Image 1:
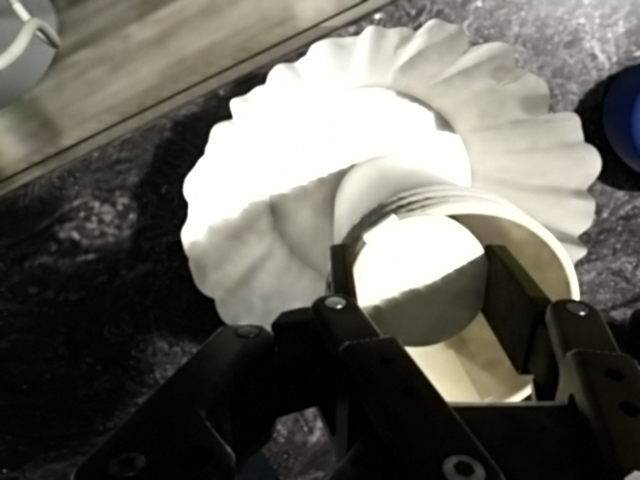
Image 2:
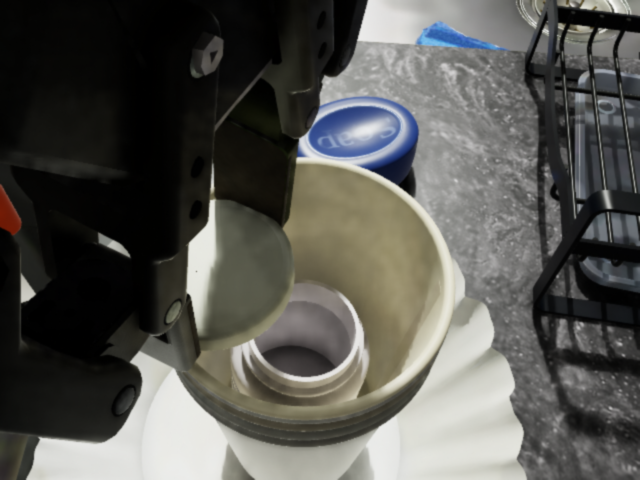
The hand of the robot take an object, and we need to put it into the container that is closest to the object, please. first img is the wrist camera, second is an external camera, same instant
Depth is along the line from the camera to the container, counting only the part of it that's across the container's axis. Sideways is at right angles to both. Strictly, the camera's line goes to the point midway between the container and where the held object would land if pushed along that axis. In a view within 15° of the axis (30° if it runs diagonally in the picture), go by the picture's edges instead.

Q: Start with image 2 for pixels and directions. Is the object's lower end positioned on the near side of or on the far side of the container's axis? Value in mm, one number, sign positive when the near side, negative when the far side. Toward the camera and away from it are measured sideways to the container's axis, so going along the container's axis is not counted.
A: 2.4

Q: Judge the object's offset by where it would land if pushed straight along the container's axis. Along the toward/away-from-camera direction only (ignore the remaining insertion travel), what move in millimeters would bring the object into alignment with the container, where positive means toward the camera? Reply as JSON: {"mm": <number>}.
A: {"mm": -2.4}

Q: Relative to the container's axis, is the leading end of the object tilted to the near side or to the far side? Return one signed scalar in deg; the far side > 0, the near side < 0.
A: 0.0
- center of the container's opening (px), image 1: (456, 324)
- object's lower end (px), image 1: (415, 276)
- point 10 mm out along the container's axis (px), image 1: (465, 339)
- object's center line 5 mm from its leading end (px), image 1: (418, 282)
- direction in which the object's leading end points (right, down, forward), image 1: [-0.02, -0.32, 0.95]
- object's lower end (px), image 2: (215, 278)
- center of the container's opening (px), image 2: (306, 270)
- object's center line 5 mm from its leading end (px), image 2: (212, 268)
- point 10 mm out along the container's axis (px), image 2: (307, 251)
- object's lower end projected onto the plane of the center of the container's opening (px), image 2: (216, 284)
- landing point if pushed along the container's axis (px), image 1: (413, 272)

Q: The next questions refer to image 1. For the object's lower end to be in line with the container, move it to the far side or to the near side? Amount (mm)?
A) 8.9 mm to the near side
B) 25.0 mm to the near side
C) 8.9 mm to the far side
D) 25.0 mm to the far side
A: D

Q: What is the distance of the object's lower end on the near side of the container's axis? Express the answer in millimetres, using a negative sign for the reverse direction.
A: 25.0
